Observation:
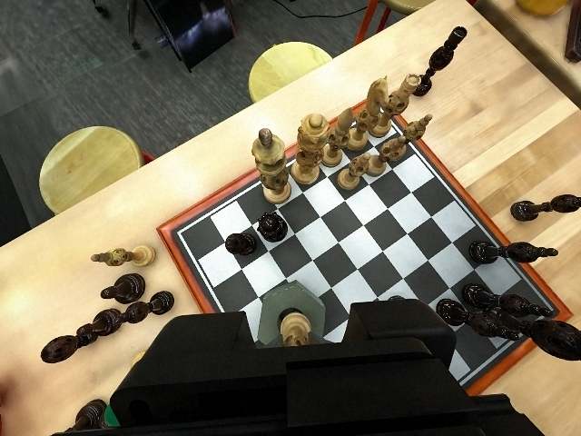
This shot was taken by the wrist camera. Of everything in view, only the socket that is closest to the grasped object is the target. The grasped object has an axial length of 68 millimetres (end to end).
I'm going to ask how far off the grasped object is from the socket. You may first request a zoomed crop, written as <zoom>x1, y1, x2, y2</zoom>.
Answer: <zoom>230, 260, 330, 360</zoom>
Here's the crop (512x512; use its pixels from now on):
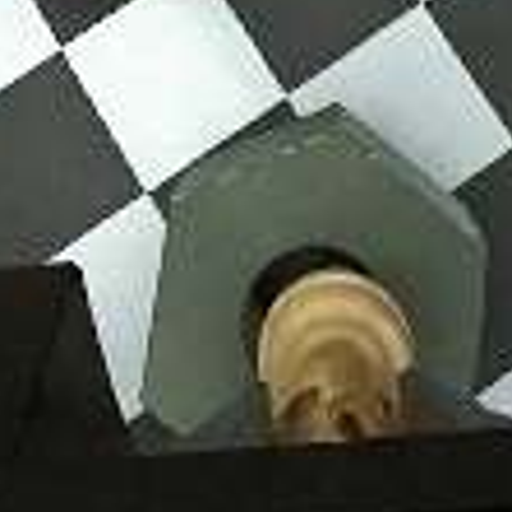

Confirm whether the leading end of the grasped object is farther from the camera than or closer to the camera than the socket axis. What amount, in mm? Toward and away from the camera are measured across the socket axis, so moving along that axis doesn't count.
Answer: 1.5 mm closer

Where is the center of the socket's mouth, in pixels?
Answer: [316, 325]

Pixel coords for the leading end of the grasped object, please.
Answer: [337, 349]

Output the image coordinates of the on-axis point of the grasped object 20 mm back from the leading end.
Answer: [337, 400]

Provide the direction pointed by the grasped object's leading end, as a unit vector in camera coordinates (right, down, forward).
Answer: [0.02, 0.18, 0.98]

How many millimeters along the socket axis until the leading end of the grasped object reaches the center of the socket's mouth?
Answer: 15.9 mm

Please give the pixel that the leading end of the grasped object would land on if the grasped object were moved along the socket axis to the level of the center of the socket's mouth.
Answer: [335, 316]
